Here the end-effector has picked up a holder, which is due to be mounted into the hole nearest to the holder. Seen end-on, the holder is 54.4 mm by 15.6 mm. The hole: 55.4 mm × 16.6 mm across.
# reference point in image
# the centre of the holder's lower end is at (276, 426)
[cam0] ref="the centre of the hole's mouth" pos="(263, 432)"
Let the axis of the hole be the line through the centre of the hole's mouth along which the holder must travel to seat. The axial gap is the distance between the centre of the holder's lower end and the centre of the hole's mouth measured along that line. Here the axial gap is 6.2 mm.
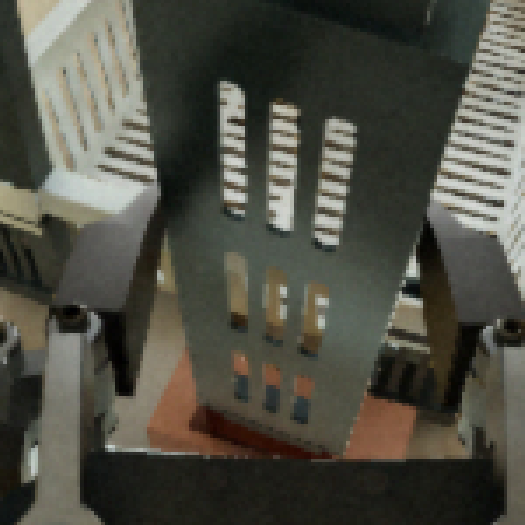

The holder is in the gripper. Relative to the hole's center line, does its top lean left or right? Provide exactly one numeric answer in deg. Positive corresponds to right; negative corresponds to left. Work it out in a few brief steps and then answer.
Bottom at (276, 426)
50 mm back along its center line: (279, 379)
If it were straight, that would be at (278, 355)
The difference has a component of 1.4 px right
At about 3.15 px/mm, that's 1.4 / 3.15 = 0.4 mm
Its top leans asin(0.4 / 50) = 0° that way
=> 0

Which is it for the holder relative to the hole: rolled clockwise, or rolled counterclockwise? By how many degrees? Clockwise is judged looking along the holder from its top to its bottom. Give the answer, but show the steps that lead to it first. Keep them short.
Across its bottom, its midline runs from (228, 408) to (325, 444)
Matched to the hole, that would run from (227, 410) to (325, 442)
So it's rolled about 2° clockwise
=> clockwise, 2 deg

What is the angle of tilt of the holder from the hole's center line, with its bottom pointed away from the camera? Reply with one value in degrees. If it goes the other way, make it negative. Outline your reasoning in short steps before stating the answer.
Bottom at (276, 426)
50 mm back along its center line: (279, 379)
If it were straight, that would be at (278, 355)
The difference has a component of 22.7 px closer to the camera
At about 2.64 px/mm, that's 22.7 / 2.64 = 8.6 mm
Its top leans asin(8.6 / 50) = 10° that way, so its bottom points farther from the camera
=> 10

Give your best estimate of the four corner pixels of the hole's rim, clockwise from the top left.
(203, 393), (340, 435), (327, 473), (187, 428)

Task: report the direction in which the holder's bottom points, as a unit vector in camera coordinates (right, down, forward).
[-0.06, 0.63, 0.78]

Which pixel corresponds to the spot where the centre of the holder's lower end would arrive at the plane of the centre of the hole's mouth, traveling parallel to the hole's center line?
(276, 434)
